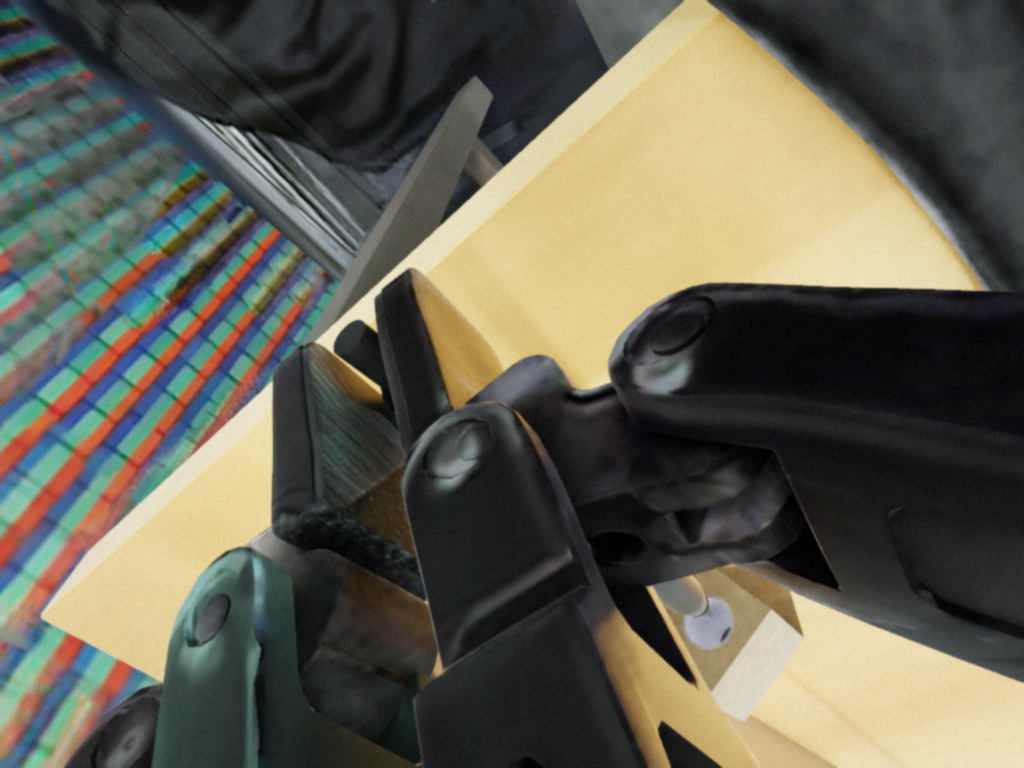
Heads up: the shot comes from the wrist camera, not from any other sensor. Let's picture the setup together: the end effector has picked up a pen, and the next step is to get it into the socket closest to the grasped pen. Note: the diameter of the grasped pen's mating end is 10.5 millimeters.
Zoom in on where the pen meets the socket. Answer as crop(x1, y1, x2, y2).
crop(640, 550, 790, 700)
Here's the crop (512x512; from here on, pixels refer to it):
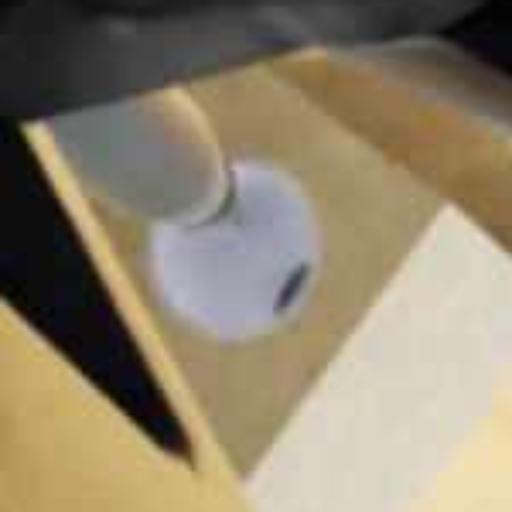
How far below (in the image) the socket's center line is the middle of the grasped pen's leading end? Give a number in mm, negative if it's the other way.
1.1
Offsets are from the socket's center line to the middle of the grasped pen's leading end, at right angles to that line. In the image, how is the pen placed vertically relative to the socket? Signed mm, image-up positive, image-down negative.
-1.1 mm
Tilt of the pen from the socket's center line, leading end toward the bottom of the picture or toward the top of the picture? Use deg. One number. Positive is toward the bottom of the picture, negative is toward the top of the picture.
1
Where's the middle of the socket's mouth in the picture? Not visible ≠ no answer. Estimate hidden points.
(230, 245)
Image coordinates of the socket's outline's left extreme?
(152, 258)
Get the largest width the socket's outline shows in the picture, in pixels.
168 px
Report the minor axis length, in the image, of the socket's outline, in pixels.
158 px
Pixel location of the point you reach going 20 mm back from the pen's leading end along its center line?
(141, 145)
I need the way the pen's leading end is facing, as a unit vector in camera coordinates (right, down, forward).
[0.56, 0.50, 0.66]
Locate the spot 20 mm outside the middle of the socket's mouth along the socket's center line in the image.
(138, 180)
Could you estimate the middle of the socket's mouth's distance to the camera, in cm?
21.7 cm
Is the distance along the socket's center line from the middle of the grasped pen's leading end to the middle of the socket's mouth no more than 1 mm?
No
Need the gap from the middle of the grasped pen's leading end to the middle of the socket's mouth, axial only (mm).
9.9 mm
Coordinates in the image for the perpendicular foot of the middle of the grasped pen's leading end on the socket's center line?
(186, 214)
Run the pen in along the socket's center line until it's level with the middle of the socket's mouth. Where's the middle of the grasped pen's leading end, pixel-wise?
(279, 250)
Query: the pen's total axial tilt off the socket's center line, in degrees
1°
